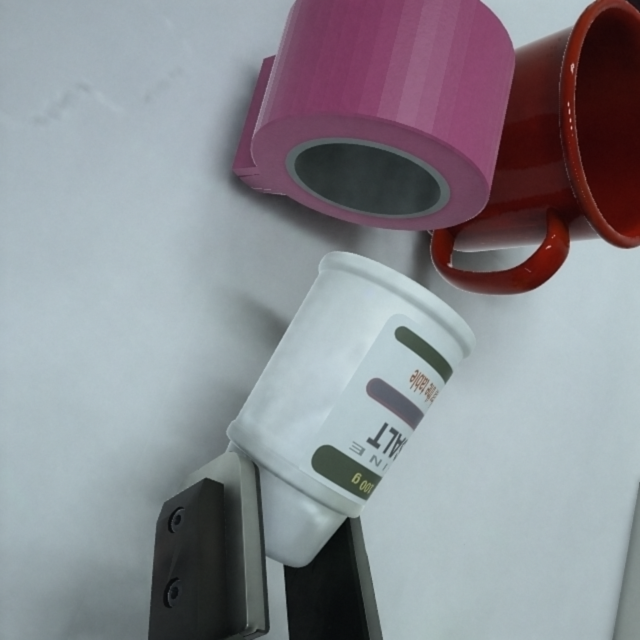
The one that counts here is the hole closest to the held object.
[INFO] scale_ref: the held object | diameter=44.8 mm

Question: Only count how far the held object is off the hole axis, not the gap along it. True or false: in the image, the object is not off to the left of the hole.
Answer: True
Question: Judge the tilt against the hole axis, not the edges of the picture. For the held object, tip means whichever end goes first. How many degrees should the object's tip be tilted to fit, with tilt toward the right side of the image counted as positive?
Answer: -20°
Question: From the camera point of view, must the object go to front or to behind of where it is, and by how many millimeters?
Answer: To behind, 19.5 mm
